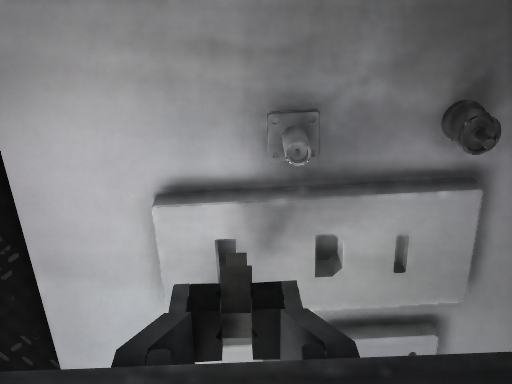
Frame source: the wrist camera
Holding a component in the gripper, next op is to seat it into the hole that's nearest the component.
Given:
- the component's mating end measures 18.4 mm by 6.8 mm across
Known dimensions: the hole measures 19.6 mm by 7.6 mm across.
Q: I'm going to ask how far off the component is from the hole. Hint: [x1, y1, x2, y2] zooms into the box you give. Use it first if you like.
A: [150, 190, 330, 370]
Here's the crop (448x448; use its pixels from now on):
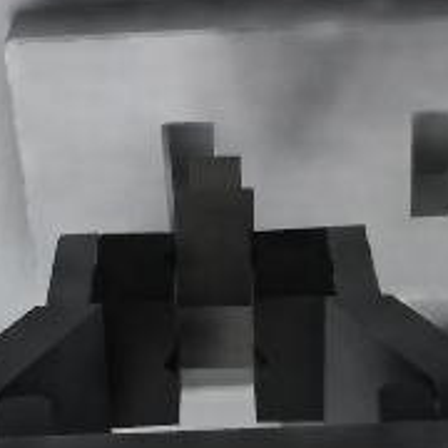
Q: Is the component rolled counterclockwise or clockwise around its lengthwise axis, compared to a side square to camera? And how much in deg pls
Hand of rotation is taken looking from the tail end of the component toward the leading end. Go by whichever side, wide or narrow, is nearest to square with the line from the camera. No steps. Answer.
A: 1° counterclockwise
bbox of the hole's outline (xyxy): [161, 121, 220, 234]
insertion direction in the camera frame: [-0.03, -0.44, 0.90]
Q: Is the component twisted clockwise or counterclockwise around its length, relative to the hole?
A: clockwise
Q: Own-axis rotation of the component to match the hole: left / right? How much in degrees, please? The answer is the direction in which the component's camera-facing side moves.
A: 2° left
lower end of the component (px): (216, 211)
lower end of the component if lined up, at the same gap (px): (189, 231)
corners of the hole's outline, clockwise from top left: (161, 123), (213, 121), (220, 231), (170, 234)
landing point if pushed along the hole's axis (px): (217, 159)
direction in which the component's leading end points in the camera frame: [-0.03, -0.46, 0.89]
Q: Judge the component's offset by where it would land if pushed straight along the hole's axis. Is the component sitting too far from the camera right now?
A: No
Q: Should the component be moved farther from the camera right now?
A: Yes
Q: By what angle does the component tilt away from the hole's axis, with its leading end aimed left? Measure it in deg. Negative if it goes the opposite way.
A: 0
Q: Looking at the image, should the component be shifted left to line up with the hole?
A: Yes
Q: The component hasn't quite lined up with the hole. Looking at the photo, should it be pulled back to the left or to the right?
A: It should be pulled back to the left.
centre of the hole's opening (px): (191, 179)
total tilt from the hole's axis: 1°
